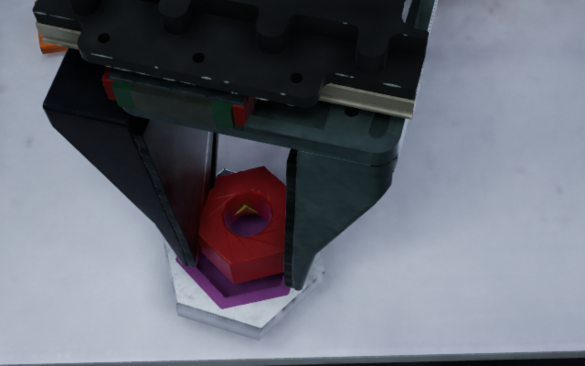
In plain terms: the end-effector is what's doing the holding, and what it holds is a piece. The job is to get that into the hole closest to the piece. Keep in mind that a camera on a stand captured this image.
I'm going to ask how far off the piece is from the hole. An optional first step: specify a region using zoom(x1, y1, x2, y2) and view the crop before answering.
zoom(170, 120, 370, 320)
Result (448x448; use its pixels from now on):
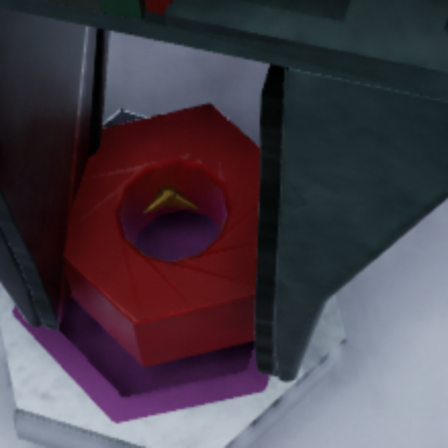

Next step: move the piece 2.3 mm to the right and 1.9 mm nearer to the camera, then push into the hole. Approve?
No. That move goes the wrong way. Tilt the piece's back end 7.5° to the right and 5.9° nearer to the camera, pivoting on its lower end. Shift the piece 2.3 mm to the left and 1.9 mm nearer to the camera. Then slide it straight in.

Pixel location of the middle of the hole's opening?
[161, 282]

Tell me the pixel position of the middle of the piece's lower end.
[181, 257]

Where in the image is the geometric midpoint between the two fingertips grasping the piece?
[176, 253]

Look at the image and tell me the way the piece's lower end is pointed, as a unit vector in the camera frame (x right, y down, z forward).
[0.04, 0.48, 0.88]

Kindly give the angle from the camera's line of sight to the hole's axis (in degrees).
18.2

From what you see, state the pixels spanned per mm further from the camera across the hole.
7.2

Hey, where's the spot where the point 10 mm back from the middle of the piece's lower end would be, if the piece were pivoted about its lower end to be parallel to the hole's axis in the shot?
[184, 232]

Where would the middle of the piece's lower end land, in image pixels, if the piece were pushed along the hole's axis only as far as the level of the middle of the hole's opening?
[179, 271]
